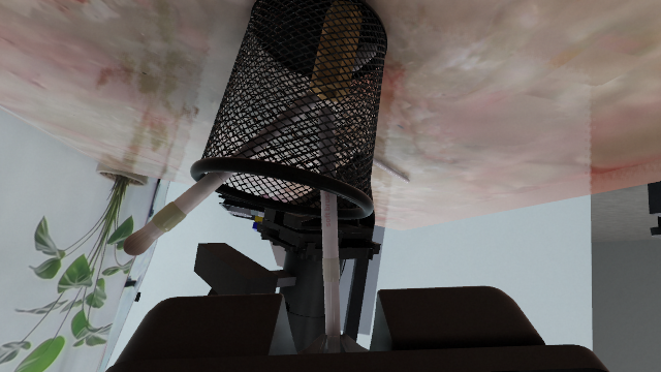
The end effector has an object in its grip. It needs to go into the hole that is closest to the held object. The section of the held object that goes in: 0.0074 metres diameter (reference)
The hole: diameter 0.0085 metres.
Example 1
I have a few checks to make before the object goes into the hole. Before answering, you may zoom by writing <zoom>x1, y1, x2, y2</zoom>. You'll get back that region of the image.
<zoom>260, 70, 370, 180</zoom>
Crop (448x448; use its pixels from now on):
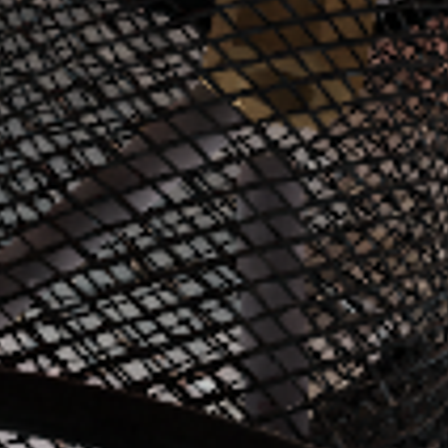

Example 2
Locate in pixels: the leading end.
(268, 153)

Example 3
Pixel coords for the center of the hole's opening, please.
(278, 90)

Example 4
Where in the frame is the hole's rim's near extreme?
(282, 70)

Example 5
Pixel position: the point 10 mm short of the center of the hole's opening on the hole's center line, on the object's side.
(262, 169)

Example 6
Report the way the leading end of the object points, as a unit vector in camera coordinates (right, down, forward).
[-0.03, -1.00, -0.02]

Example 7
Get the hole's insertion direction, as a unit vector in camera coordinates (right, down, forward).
[0.18, -0.95, 0.24]

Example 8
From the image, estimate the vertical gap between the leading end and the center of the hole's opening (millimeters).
8.9 mm

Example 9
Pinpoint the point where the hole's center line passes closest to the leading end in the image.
(264, 160)

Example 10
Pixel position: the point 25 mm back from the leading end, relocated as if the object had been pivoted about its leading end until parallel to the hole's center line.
(224, 364)

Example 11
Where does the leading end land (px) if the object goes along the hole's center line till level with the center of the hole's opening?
(282, 82)

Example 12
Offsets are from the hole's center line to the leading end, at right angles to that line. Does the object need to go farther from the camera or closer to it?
Farther from the camera, by 1.8 mm.

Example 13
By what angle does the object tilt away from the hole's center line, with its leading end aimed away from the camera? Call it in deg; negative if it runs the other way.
-14

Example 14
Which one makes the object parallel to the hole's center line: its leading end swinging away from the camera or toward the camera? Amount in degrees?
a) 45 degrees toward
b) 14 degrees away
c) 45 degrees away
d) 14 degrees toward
b

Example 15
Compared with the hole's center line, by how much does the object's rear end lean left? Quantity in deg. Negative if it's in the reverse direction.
-14

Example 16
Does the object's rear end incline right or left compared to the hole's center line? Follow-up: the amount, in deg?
right, 14 degrees
